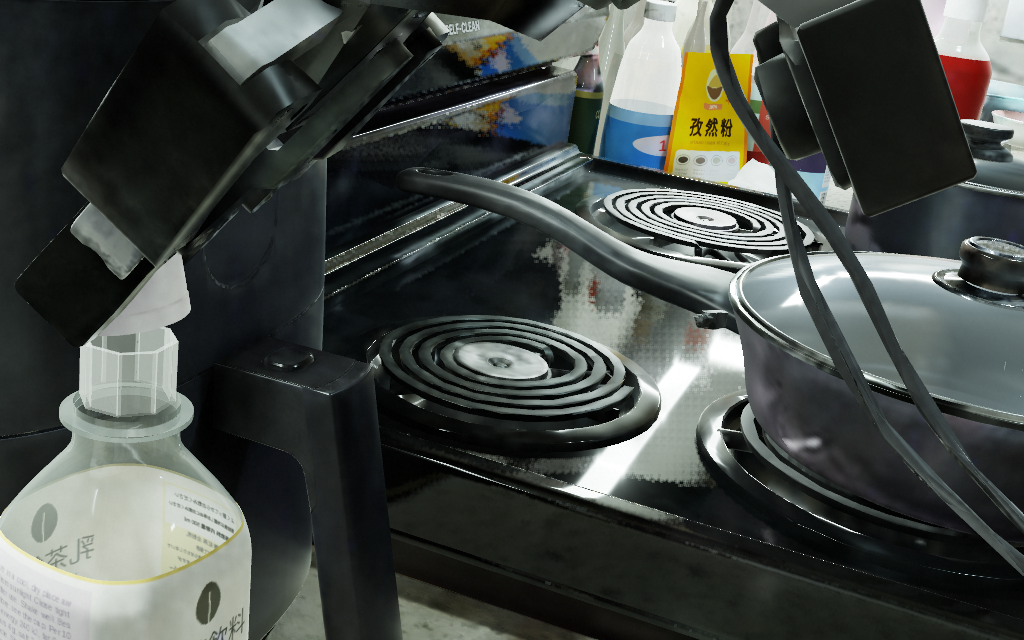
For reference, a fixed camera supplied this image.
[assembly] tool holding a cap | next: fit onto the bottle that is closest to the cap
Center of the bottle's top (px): (129, 337)
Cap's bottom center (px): (131, 317)
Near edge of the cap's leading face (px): (129, 334)
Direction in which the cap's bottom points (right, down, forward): [0.06, 0.95, 0.31]
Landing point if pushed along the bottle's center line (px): (130, 337)
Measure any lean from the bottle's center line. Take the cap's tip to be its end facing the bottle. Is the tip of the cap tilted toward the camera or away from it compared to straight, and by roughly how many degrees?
Toward the camera, 5°
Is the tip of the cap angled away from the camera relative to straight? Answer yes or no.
no
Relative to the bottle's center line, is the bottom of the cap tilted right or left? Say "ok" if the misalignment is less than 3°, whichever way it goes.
Right
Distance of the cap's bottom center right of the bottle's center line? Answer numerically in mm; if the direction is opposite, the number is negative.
0.3
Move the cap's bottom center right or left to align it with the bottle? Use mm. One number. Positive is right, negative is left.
-0.3
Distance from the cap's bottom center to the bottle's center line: 0.4 mm
